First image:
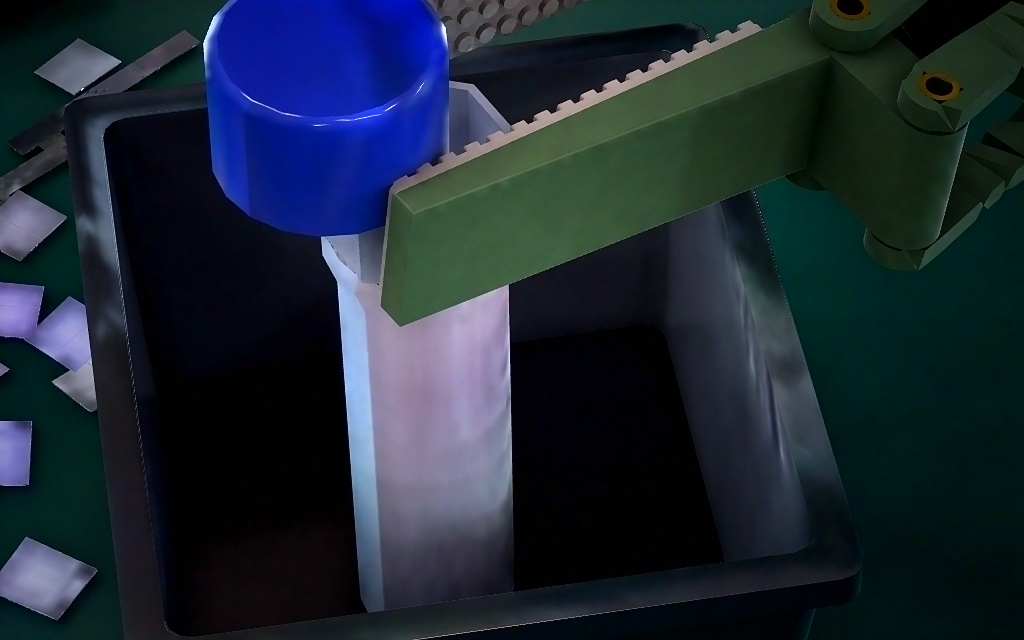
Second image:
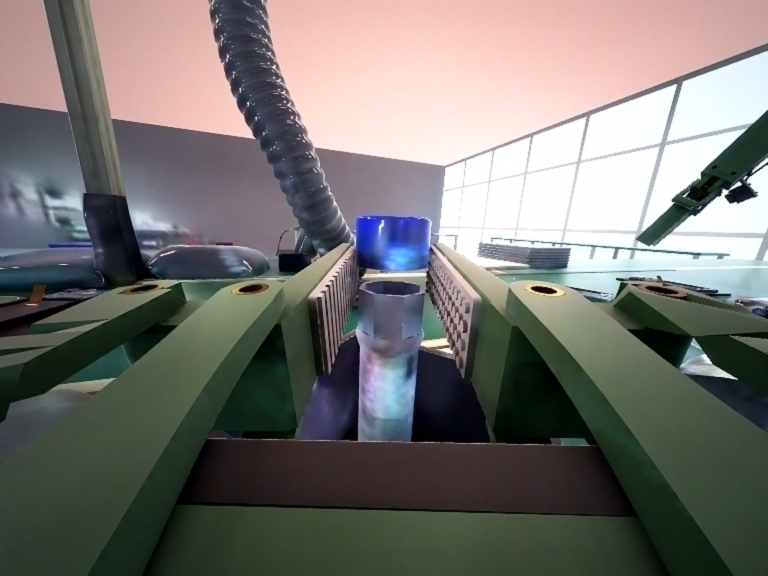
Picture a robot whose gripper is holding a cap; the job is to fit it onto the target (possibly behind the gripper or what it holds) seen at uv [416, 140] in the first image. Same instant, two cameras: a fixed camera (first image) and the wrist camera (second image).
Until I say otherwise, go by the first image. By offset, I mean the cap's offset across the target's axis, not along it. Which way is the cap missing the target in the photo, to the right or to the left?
It's missing it to the left.

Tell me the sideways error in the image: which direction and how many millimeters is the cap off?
Left, 12.6 mm

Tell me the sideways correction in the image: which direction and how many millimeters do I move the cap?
Right, 12.6 mm

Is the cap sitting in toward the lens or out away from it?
in
